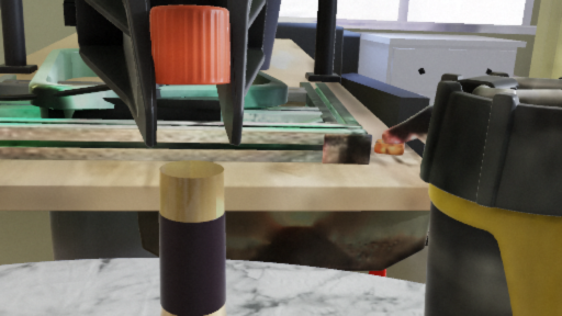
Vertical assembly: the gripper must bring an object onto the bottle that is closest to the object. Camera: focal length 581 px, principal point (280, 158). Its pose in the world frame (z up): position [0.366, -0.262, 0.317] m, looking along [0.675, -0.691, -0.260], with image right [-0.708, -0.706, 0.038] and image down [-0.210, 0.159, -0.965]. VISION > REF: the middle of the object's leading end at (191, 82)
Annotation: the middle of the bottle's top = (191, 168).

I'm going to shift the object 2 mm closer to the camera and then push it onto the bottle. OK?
No. That move goes the wrong way. Tilt the object's top 5° closer to the camera, pivoting on its lower end. Shift the object 2 mm farther from the camera. Then slide it straight on.
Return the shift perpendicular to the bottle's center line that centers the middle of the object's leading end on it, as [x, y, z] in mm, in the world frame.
[1.9, -1.5, 0.0]
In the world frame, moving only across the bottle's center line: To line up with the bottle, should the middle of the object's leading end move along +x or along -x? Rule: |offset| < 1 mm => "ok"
+x
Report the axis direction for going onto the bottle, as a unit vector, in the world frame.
[0.00, 0.00, -1.00]
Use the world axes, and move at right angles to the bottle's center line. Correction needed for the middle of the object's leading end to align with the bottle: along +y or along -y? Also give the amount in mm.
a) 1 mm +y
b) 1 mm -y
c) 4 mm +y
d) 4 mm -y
b
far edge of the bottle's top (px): (191, 159)
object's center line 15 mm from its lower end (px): (190, 32)
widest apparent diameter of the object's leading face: 79 px
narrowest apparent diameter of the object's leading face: 4 px
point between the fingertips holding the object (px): (199, 128)
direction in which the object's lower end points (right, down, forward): [0.00, 0.98, 0.18]
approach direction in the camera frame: [-0.04, 0.96, 0.26]
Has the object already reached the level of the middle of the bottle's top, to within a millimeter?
no
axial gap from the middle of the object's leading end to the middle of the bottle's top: 28 mm
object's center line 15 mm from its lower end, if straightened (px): (191, 32)
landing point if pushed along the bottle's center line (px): (191, 170)
